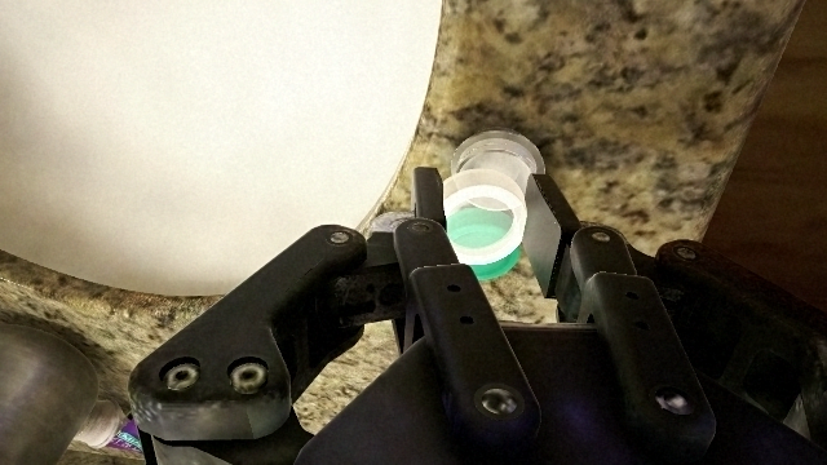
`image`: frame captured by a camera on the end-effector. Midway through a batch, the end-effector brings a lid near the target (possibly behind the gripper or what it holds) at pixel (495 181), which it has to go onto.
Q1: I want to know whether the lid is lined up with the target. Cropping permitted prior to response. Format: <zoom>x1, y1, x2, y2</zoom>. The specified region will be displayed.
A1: <zoom>380, 70, 590, 280</zoom>
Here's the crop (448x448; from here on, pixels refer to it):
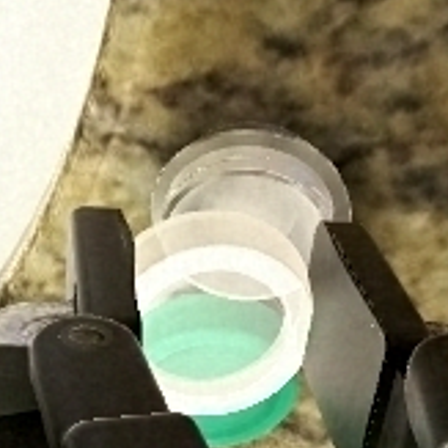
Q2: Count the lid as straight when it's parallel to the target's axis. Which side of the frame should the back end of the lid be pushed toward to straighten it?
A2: Left
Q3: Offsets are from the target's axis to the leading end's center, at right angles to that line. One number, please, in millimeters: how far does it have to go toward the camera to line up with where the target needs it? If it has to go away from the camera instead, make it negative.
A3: +1.3 mm
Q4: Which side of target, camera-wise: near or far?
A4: Far.
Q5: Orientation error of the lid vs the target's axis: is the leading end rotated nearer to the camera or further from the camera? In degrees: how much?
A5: 11° further
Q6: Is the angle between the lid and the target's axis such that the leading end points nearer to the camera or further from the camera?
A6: further
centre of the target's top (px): [245, 238]
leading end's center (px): [204, 303]
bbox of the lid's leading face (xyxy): [99, 209, 309, 387]
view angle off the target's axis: 40°
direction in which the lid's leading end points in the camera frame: [-0.03, -0.57, 0.82]
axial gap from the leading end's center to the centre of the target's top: 14.2 mm
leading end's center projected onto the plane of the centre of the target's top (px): [211, 242]
